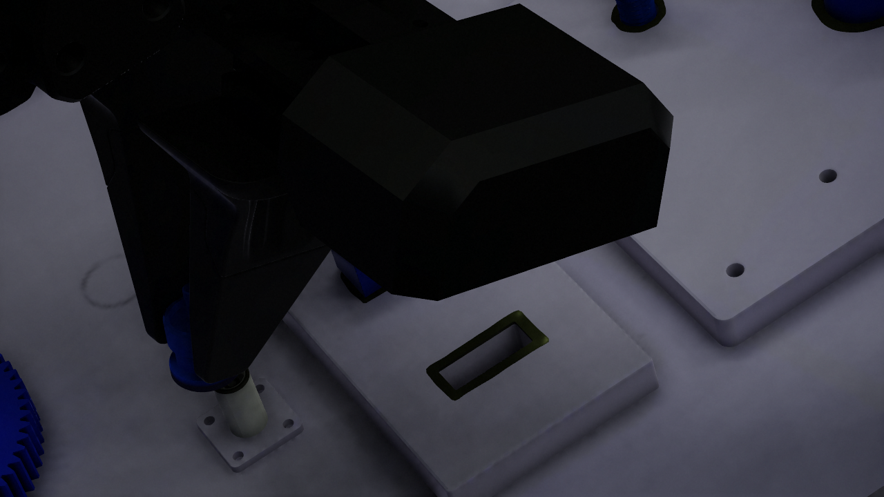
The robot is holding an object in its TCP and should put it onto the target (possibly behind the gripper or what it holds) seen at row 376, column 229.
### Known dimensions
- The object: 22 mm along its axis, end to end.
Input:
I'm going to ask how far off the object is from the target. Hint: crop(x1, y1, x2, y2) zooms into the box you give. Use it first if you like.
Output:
crop(180, 310, 320, 450)
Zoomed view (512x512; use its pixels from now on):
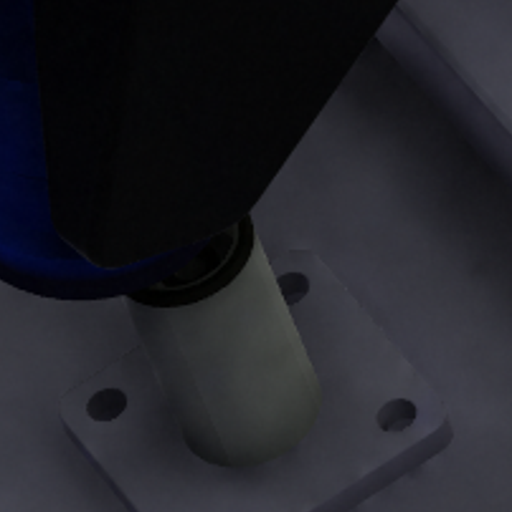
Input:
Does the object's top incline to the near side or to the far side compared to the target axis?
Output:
Far side
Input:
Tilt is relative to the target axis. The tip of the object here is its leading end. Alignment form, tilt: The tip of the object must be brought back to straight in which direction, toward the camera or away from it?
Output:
The tip must be brought back 4° away from the camera.
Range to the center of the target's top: 68.5 cm
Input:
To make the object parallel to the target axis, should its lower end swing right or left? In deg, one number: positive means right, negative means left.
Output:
9
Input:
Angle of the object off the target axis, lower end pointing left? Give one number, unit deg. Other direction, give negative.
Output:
9
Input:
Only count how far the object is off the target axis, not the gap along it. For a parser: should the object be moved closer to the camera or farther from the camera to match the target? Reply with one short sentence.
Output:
It should be moved farther from the camera.
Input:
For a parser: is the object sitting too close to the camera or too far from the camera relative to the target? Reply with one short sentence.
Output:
It is too close to the camera.
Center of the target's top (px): (179, 241)
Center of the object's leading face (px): (95, 217)
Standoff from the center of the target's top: 5.4 mm
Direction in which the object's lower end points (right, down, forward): [0.09, 0.76, 0.65]
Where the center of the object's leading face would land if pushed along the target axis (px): (122, 278)
